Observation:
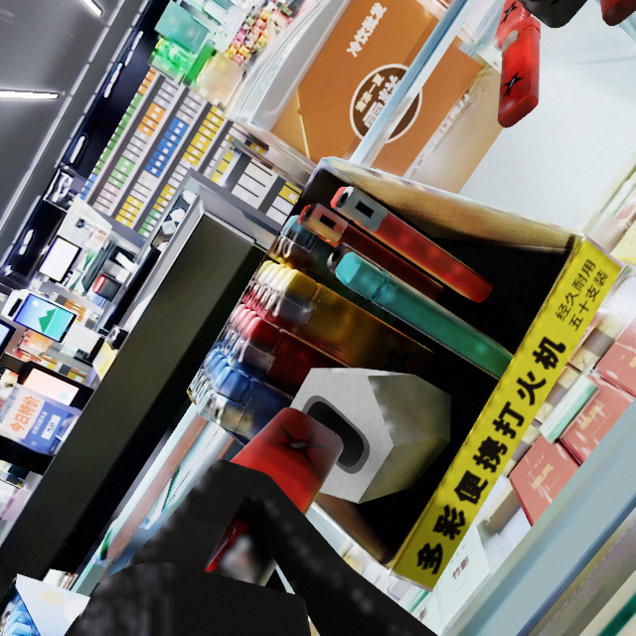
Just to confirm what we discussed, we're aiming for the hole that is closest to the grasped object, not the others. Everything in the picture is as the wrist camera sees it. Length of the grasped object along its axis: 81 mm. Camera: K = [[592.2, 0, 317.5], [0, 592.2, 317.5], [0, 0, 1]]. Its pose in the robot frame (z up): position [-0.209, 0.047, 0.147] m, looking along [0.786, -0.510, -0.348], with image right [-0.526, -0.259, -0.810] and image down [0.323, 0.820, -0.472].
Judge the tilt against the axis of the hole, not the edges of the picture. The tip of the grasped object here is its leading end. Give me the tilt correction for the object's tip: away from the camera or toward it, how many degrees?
Toward the camera, 20°
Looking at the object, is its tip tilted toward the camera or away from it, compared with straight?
away
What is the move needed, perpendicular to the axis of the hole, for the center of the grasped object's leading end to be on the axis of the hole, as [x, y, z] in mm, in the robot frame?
[2.6, 1.5, 0.1]
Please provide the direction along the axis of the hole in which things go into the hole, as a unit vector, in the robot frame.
[0.32, -0.50, -0.80]
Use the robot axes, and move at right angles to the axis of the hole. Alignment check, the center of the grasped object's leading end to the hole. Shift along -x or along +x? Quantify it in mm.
+x, 2.6 mm
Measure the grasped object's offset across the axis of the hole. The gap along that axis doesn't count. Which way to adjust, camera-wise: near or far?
Far.
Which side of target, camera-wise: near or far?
Near.
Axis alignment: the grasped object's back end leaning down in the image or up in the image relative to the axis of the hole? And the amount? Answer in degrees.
down, 18 deg
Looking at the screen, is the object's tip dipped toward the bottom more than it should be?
No
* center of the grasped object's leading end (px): [310, 432]
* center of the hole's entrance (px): [333, 433]
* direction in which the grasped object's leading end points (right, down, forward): [0.25, -0.16, 0.95]
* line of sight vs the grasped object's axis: 26 deg
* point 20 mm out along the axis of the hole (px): [295, 438]
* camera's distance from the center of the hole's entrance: 20.7 cm
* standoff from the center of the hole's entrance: 15.3 mm
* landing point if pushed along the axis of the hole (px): [338, 428]
